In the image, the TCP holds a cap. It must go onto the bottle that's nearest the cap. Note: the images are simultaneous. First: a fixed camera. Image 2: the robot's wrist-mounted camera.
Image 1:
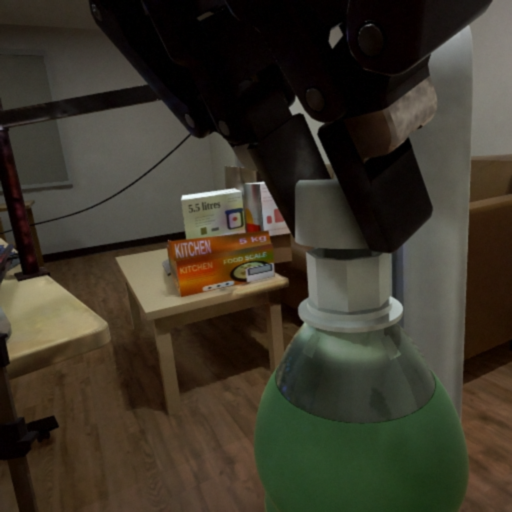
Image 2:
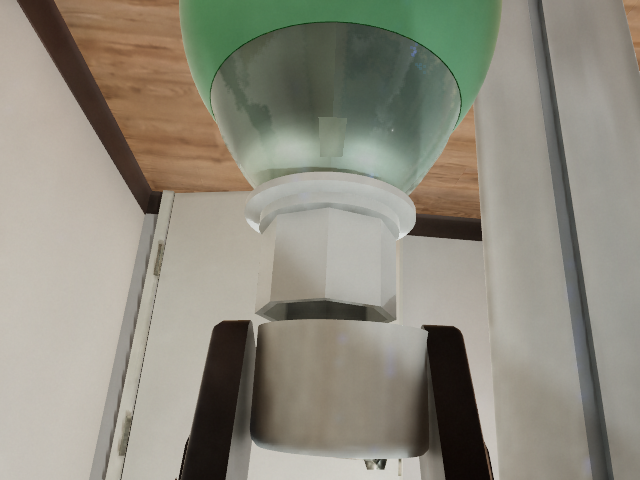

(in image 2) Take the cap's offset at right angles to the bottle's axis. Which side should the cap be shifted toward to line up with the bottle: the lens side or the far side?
the lens side

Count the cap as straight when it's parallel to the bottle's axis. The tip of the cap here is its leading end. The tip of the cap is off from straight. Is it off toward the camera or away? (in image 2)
toward

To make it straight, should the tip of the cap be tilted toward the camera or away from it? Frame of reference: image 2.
The tip should be tilted 5° away from the camera.

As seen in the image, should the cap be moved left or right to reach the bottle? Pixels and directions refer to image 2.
Left
